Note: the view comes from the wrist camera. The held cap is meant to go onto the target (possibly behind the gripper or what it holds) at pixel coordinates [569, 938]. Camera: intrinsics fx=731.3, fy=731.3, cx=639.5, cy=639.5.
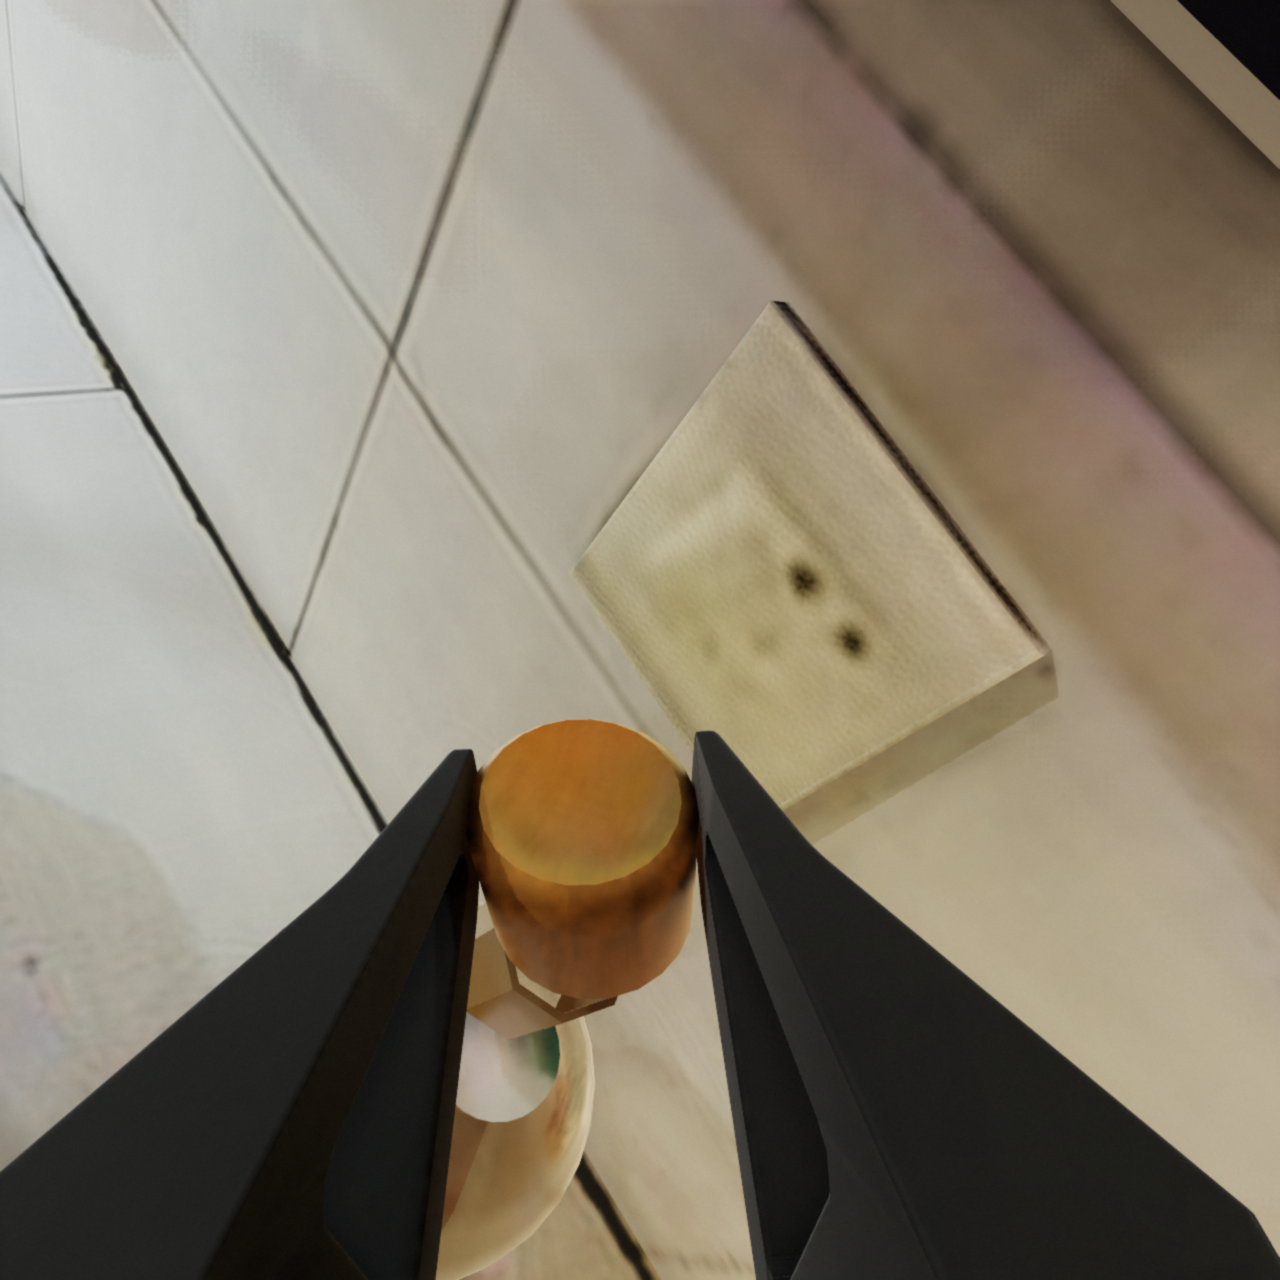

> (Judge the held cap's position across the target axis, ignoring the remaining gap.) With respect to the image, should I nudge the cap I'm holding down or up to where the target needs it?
down

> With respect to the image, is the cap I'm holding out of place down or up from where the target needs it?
up

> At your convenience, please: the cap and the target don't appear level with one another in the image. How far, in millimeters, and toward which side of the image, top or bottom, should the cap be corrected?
Toward the bottom, 4.5 mm

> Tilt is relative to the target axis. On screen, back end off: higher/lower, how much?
Higher, 25.2°

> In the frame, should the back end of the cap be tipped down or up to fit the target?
down

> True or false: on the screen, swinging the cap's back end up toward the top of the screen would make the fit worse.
True

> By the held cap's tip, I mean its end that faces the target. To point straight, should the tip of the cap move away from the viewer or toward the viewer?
toward

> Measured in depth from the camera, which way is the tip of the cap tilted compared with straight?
Away from the camera

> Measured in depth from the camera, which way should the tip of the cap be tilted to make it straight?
Toward the camera

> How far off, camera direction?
3.5 mm too close to the camera.

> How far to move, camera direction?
3.5 mm away from the camera.

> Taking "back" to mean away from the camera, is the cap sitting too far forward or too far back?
too far forward
